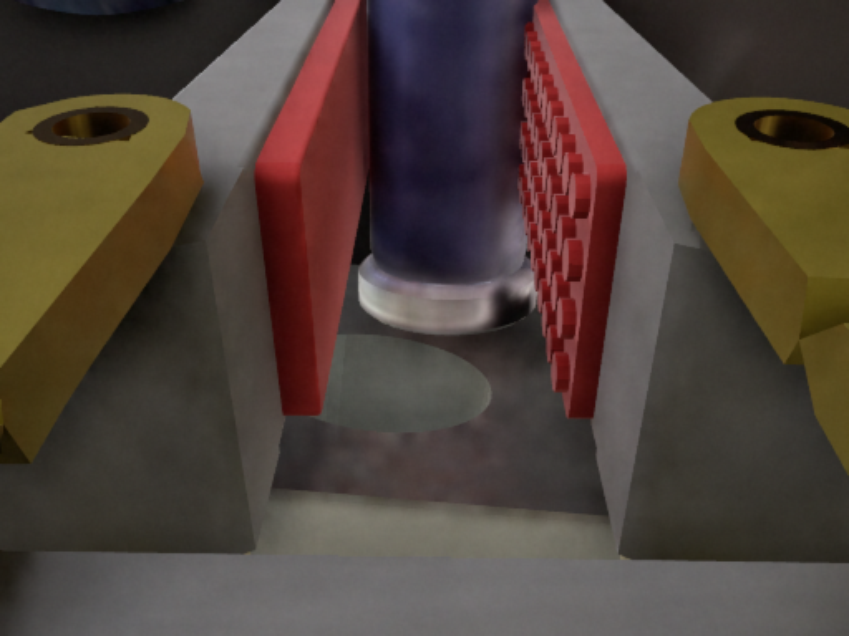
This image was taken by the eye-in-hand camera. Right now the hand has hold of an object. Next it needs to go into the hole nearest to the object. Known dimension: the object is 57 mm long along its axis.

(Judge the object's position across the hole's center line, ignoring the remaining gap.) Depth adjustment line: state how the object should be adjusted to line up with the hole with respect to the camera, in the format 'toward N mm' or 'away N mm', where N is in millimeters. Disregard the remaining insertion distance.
toward 12.6 mm
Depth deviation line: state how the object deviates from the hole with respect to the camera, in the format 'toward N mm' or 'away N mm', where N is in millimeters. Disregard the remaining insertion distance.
away 12.6 mm
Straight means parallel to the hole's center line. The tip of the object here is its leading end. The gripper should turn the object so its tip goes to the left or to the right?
So the tip goes to the left.
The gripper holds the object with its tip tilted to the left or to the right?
The tip is tilted to the right.
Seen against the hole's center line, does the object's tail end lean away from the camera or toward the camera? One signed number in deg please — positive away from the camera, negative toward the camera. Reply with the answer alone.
-3
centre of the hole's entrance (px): (378, 377)
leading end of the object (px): (447, 303)
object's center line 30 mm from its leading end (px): (452, 68)
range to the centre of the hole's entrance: 10.1 cm
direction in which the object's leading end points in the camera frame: [-0.01, 0.90, 0.43]
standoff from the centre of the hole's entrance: 0.0058 m
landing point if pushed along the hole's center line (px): (441, 343)
